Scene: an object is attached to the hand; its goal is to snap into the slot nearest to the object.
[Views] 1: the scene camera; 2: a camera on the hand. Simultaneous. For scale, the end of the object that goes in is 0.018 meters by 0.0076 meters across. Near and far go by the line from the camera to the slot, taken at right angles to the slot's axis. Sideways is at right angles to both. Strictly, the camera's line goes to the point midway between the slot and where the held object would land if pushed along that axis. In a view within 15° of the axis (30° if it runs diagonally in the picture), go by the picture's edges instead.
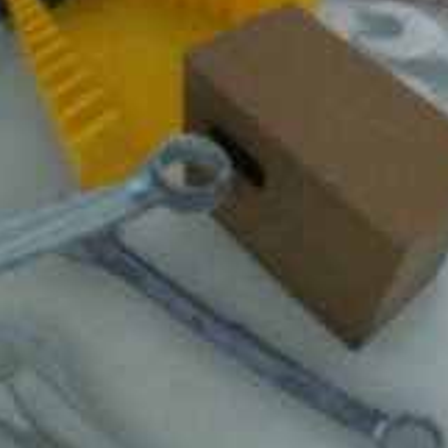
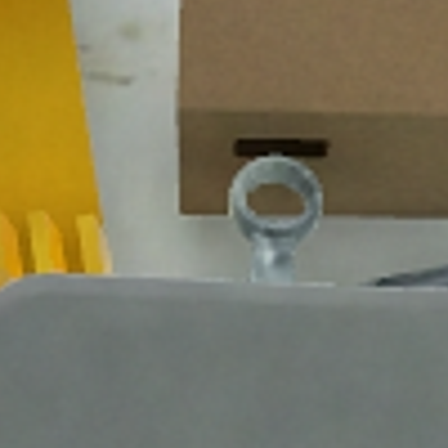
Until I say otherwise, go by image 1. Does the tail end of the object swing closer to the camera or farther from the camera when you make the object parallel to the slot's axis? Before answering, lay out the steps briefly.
If it were straight, the object would be seen about 66° from end-on
It's seen about 61° from end-on
Its tail end leans 66 - 61 = 5° closer to the camera, so its leading end points farther from the camera
Answer: farther

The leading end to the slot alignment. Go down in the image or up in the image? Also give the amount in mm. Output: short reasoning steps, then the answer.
Leading end at [223, 160], slot at [235, 155]
Gap along the axis ≈ 3.1 mm
Pushed straight in, it lands at [233, 153]
Its miss has a component of 2.3 px up in the image
Scale that way ≈ 4.46 px/mm
Offset = 2.3 / 4.46 = 0.5 mm
Answer: down, 0.5 mm

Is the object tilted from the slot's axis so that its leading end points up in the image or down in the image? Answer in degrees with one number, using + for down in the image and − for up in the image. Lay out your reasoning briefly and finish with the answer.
Leading end at [223, 160]
30 mm back along its center line: [104, 208]
If it were straight, that would be at [110, 227]
The difference has a component of 19.0 px up in the image
At about 5.01 px/mm, that's 19.0 / 5.01 = 3.8 mm
Its tail end leans asin(3.8 / 30) = 7° that way, so its leading end points down in the image
Answer: 7
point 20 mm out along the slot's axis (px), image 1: [163, 198]
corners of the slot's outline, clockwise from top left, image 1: [209, 116], [265, 170], [262, 193], [208, 141]
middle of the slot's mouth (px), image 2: [280, 148]
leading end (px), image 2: [277, 163]
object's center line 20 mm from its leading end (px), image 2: [272, 251]
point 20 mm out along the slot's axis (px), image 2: [281, 243]
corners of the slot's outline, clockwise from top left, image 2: [233, 138], [331, 140], [326, 158], [231, 157]
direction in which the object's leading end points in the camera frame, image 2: [0.03, -0.86, 0.51]
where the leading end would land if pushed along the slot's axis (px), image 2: [277, 149]

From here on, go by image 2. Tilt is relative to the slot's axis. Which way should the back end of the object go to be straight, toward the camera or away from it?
Away from the camera, by 8°.
